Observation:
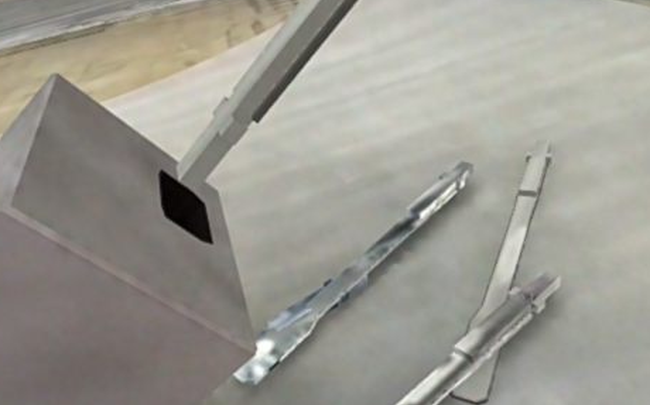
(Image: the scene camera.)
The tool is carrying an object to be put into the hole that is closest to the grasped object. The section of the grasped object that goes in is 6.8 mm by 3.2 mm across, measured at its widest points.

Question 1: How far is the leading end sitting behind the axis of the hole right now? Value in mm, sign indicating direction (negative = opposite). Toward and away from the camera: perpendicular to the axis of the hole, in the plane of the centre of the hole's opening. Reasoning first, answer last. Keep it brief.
Leading end at (186, 178), hole at (185, 206)
Gap along the axis ≈ 5.6 mm
Pushed straight in, it lands at (157, 207)
Its miss has a component of 19.5 px toward the viewer
Scale that way ≈ 2.74 px/mm
Offset = 19.5 / 2.74 = 7.1 mm
=> -7.1

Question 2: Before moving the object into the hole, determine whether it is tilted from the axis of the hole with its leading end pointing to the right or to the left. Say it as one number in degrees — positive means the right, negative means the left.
+5

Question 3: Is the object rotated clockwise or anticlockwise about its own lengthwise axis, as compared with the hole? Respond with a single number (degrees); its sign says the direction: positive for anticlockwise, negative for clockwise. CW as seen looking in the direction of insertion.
+2

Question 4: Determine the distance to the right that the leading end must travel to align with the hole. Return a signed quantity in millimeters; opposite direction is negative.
+2.5

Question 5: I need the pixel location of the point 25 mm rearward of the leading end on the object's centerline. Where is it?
(312, 18)

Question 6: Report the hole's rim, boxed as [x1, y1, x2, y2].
[161, 174, 209, 240]

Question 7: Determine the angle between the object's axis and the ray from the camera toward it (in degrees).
68 degrees

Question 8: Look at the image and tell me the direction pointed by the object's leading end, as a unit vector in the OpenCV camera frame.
[-0.61, 0.72, 0.33]

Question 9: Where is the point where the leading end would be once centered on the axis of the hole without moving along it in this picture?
(211, 180)
